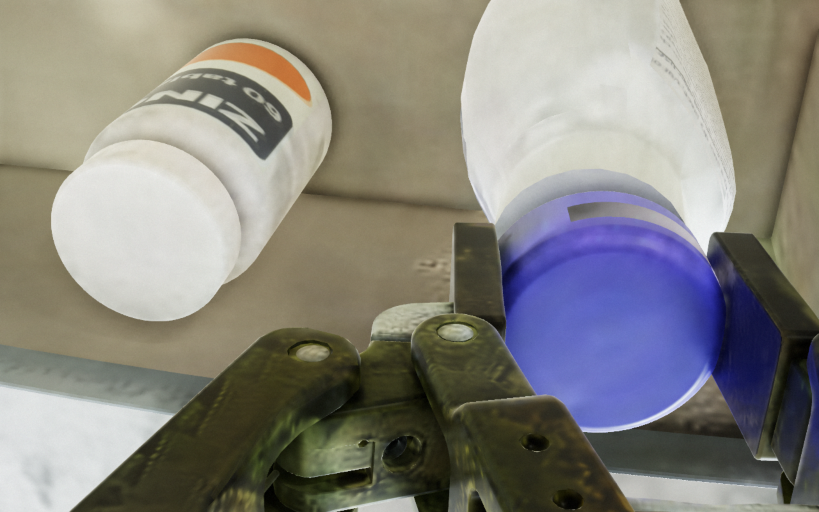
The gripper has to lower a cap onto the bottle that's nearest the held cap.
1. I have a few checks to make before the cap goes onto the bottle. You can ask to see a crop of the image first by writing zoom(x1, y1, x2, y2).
zoom(400, 120, 750, 470)
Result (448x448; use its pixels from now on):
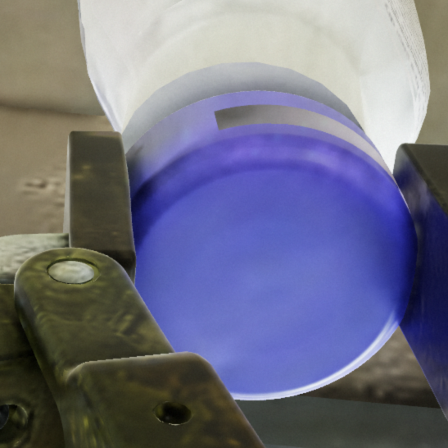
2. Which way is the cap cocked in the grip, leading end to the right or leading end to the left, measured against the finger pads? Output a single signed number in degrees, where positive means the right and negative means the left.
+1
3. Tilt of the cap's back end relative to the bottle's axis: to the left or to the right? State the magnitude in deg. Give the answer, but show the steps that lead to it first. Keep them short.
Leading end at [245, 218]
10 mm back along its center line: [255, 255]
If it were straight, that would be at [243, 256]
The difference has a component of 11.9 px to the right
At about 7.72 px/mm, that's 11.9 / 7.72 = 1.5 mm
Its back end leans asin(1.5 / 10) = 9° that way, so its leading end points to the left
=> right, 9 degrees
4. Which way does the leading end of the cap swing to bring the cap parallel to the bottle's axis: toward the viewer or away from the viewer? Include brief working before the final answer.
If it were straight, the cap would be seen about 31° from end-on
It's seen about 30° from end-on
Its back end leans 31 - 30 = 1° toward the viewer, so its leading end points away from the viewer
=> toward
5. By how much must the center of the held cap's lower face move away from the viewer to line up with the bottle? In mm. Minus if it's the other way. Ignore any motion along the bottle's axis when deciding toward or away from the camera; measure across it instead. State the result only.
-3.0
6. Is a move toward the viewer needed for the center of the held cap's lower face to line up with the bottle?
yes
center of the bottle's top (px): [242, 178]
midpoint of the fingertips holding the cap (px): [249, 197]
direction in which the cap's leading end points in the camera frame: [0.04, -0.45, 0.89]
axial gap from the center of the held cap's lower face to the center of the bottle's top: 5.9 mm
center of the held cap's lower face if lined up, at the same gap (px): [240, 198]
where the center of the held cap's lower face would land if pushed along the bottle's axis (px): [246, 197]
